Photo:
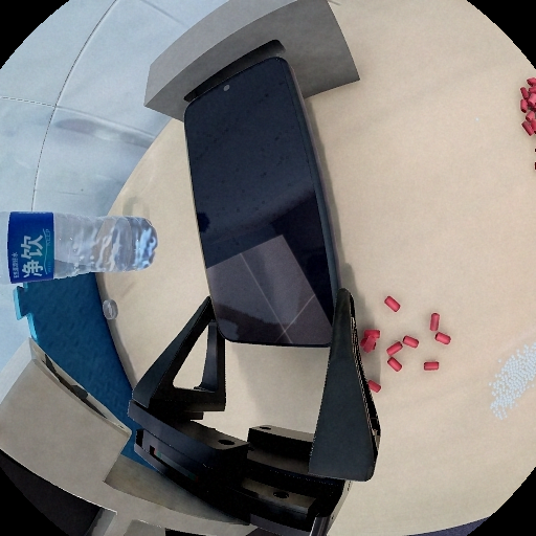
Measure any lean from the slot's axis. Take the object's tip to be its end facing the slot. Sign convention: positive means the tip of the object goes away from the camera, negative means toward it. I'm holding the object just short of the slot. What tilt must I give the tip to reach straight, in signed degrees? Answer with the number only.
7

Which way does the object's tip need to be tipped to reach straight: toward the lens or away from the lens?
Away from the lens, by 7°.

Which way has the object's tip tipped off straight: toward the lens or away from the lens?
Toward the lens, by 7°.
